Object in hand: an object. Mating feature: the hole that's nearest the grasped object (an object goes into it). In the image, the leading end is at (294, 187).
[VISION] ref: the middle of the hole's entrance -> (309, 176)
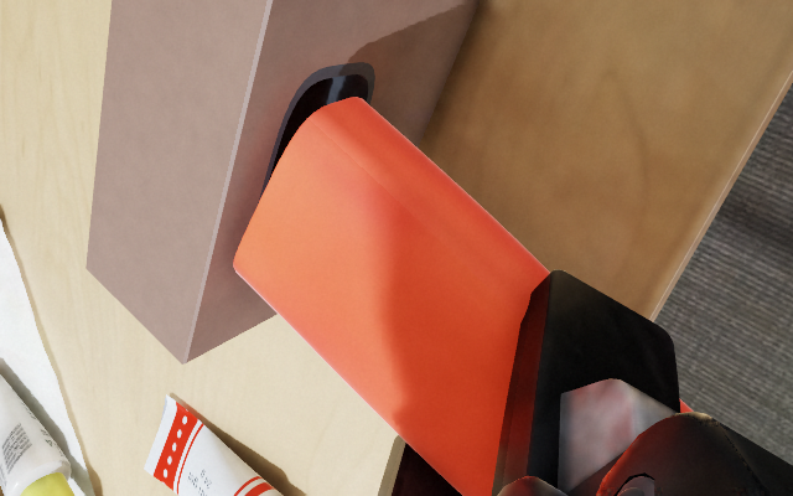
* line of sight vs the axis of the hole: 61 deg
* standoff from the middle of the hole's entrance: 3.5 mm
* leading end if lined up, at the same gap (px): (322, 186)
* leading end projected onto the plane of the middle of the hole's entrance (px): (280, 176)
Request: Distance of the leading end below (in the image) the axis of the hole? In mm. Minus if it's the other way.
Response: 3.4
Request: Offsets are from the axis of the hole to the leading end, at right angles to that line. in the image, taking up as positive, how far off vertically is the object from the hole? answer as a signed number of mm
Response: -3.4 mm
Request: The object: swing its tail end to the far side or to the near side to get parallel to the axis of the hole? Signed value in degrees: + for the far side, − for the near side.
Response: -10
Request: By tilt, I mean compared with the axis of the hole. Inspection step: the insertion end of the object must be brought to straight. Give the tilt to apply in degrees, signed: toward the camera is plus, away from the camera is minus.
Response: -10°
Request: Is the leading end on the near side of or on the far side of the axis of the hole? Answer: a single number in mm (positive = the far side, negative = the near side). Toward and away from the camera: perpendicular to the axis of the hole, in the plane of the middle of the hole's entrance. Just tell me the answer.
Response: -8.2
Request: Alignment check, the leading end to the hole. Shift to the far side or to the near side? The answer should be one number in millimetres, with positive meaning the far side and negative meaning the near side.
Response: 8.2
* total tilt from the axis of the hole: 11 deg
